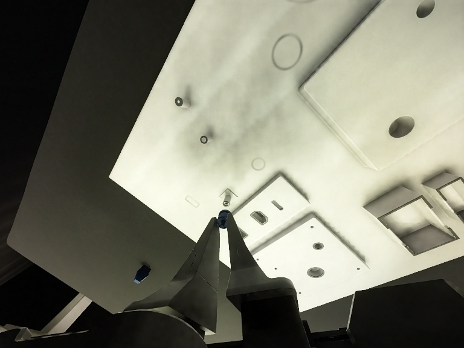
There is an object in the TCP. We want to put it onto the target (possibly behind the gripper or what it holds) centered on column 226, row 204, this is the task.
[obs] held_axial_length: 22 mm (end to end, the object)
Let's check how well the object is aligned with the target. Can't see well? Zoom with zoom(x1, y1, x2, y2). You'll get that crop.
zoom(170, 180, 270, 280)
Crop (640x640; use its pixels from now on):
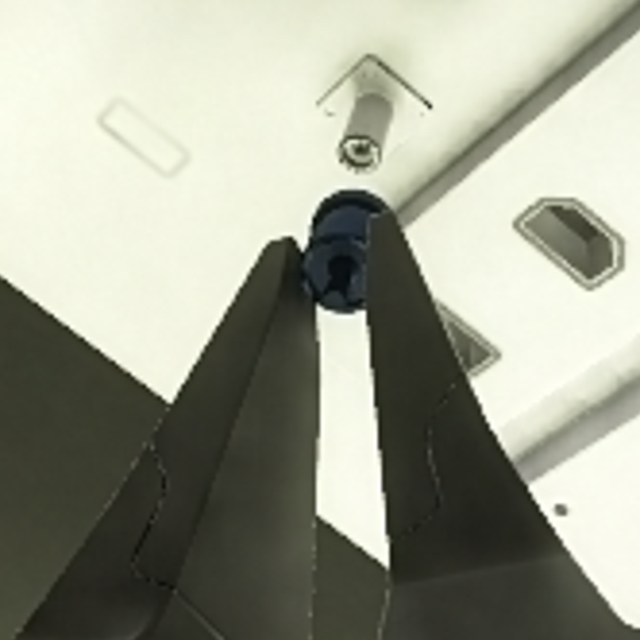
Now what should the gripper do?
Swing the object's tail end 11.8° away from the camera, pivoting on its leading end. Move the object 3.1 mm left and 1.6 mm towards the camera. Then push it straight on.
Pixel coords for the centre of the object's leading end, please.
(355, 227)
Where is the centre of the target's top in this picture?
(359, 155)
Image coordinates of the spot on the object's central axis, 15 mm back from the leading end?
(341, 276)
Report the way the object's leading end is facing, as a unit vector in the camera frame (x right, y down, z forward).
[0.09, -0.17, 0.98]
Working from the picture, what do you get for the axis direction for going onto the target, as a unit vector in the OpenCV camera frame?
[0.15, -0.36, 0.92]
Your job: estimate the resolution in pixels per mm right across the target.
5.4
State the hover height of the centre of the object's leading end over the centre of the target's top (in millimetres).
17.1
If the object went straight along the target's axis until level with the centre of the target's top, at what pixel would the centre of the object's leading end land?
(372, 167)
